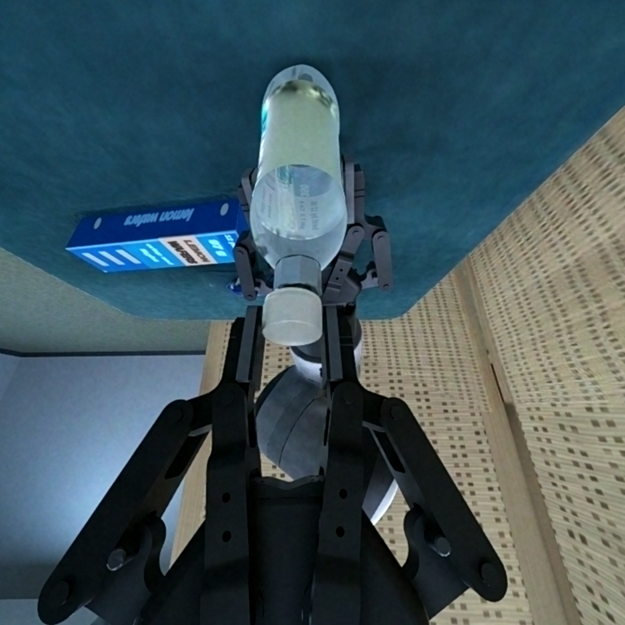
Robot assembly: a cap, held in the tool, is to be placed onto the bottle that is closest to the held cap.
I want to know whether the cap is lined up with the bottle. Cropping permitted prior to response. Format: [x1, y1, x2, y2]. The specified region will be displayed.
[230, 260, 340, 370]
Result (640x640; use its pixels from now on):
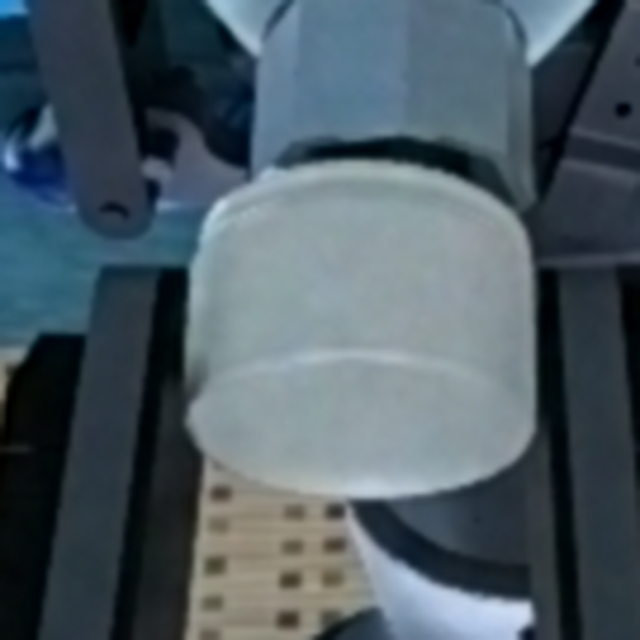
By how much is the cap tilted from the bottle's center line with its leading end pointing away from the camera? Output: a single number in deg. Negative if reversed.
6
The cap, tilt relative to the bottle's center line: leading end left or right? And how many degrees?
0 degrees
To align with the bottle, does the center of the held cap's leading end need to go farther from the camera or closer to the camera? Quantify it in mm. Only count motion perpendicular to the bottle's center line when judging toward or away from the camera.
closer, 3.6 mm
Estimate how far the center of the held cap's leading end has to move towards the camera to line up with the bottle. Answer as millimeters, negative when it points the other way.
3.6
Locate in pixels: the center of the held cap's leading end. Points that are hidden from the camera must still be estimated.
(366, 251)
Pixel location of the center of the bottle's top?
(393, 197)
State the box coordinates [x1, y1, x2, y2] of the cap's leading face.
[201, 158, 528, 327]
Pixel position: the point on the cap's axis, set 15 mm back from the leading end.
(361, 398)
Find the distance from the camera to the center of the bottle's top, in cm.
12.4 cm
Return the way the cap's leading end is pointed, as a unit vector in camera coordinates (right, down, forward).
[-0.01, -0.87, 0.48]
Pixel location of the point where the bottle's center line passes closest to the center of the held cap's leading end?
(392, 234)
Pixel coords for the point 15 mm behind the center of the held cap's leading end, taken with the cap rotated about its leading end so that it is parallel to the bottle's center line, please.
(362, 405)
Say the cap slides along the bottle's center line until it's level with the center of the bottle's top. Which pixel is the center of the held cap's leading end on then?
(367, 214)
